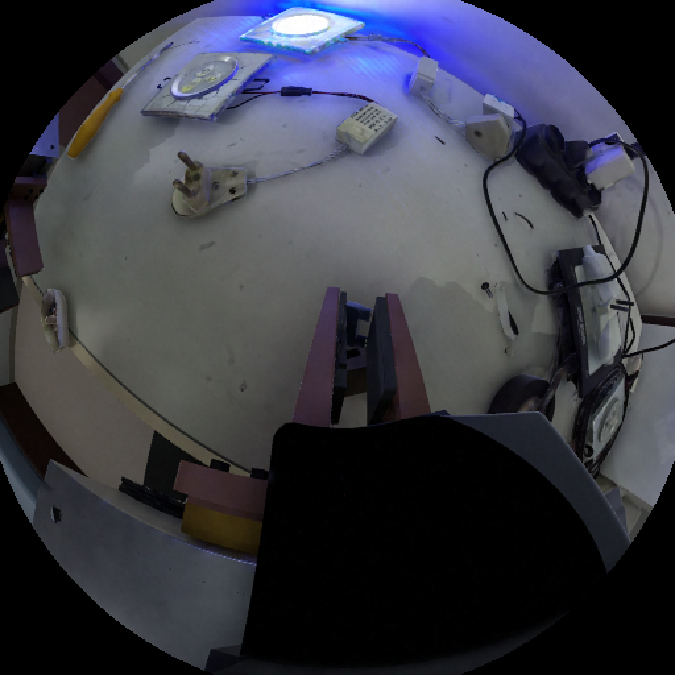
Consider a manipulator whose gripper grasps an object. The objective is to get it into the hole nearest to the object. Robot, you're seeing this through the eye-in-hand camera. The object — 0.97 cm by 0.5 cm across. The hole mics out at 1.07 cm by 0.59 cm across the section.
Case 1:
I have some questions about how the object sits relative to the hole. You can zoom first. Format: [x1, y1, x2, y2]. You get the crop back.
[290, 280, 430, 420]
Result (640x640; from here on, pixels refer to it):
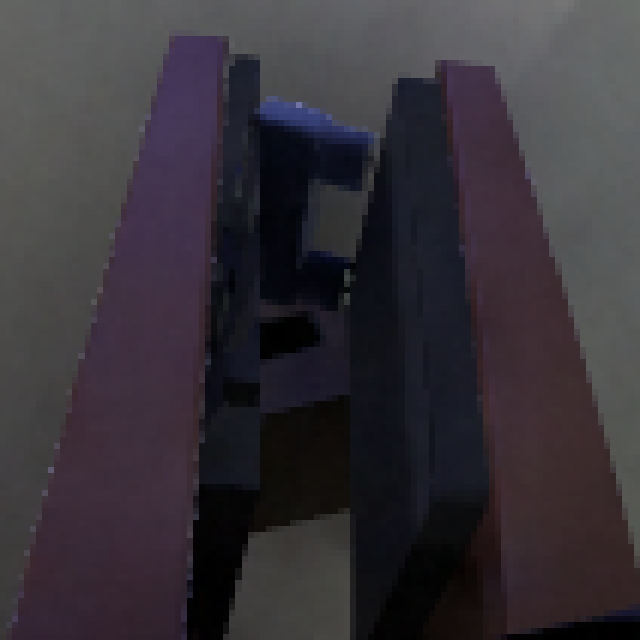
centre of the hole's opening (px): (264, 339)
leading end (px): (288, 297)
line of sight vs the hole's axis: 52°
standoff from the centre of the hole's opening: 0.0093 m
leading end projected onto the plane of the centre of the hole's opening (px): (298, 378)
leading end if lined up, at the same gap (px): (253, 261)
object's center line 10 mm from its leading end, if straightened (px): (277, 200)
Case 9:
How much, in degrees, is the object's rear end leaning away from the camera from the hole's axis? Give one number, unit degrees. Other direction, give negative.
-4
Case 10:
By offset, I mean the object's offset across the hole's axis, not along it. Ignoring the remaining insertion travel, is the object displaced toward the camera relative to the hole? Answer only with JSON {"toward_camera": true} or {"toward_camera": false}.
{"toward_camera": true}
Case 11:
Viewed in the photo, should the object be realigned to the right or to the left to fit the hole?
Left
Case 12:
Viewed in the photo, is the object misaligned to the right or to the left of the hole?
Right
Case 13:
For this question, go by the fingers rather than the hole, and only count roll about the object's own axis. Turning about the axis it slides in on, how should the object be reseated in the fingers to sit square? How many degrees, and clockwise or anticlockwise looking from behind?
19 degrees anticlockwise
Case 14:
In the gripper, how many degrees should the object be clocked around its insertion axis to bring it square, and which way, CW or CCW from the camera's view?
19° CCW
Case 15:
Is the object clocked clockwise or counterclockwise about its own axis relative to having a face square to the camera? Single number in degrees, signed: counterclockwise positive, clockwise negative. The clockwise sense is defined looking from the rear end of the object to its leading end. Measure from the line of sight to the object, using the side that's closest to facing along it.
-13
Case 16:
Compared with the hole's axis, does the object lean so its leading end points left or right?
left
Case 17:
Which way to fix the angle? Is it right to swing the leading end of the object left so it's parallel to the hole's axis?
no
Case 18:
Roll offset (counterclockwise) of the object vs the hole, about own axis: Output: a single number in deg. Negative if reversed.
-33
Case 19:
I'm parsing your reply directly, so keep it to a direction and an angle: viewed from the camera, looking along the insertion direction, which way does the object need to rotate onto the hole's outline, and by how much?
counterclockwise 33°
